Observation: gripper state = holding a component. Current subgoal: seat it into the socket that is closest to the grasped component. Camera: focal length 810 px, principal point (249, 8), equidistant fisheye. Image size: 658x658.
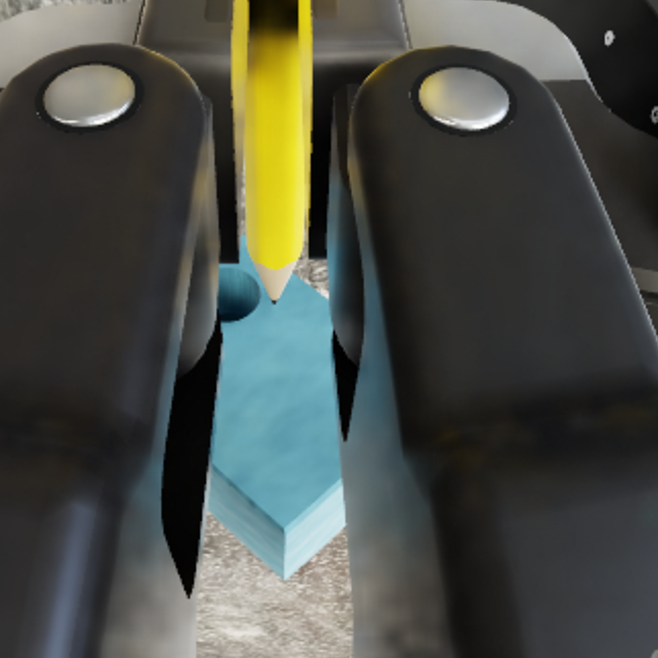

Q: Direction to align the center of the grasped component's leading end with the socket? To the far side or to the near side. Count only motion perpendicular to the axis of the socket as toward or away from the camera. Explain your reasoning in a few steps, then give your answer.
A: Leading end at (274, 304), socket at (225, 294)
Gap along the axis ≈ 0.5 mm
Pushed straight in, it lands at (274, 305)
Its miss has a component of 13.6 px to the near side
Scale that way ≈ 5.0 px/mm
Offset = 13.6 / 5.0 = 2.7 mm
So: Far side
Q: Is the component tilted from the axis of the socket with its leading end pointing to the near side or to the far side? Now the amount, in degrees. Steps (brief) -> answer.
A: Leading end at (274, 304)
50 mm back along its center line: (275, 43)
If it were straight, that would be at (271, 37)
The difference has a component of 5.8 px to the near side
At about 4.97 px/mm, that's 5.8 / 4.97 = 1.2 mm
Its back end leans asin(1.2 / 50) = 1° that way, so its leading end points to the far side
So: 1 deg to the far side
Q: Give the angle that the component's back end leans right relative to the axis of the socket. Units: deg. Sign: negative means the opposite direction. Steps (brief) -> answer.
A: Leading end at (274, 304)
50 mm back along its center line: (275, 43)
If it were straight, that would be at (271, 37)
The difference has a component of 3.9 px right
At about 8.75 px/mm, that's 3.9 / 8.75 = 0.4 mm
Its back end leans asin(0.4 / 50) = 0° that way
So: 0
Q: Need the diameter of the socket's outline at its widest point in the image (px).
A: 71
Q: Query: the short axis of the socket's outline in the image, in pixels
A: 55
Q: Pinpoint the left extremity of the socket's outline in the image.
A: (190, 295)
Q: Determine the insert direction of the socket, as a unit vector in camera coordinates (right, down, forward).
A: [0.03, 0.85, 0.53]
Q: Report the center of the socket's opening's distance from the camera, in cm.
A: 13.0 cm
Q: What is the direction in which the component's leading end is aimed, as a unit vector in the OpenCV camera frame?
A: [0.02, 0.83, 0.55]
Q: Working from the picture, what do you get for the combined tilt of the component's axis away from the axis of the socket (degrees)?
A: 1
